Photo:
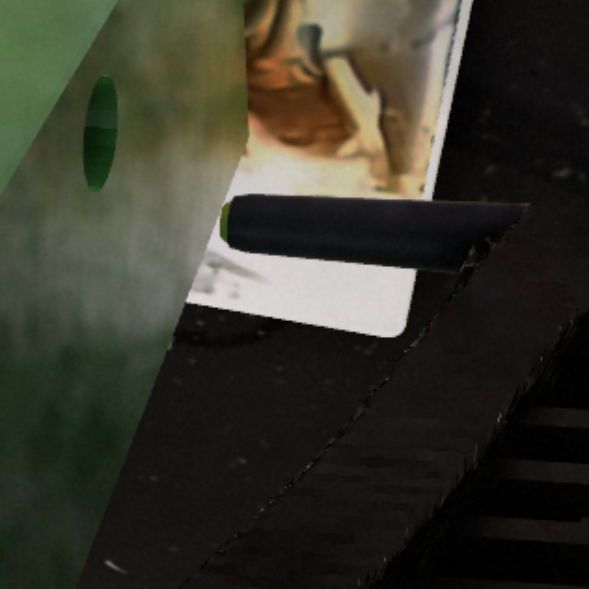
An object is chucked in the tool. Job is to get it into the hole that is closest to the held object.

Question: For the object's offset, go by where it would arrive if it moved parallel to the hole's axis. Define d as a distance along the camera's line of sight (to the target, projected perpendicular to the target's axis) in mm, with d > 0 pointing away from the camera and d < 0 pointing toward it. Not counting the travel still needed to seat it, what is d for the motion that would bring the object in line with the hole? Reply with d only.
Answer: -7

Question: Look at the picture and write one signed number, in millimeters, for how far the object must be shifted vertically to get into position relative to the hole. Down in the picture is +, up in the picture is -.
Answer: -7 mm
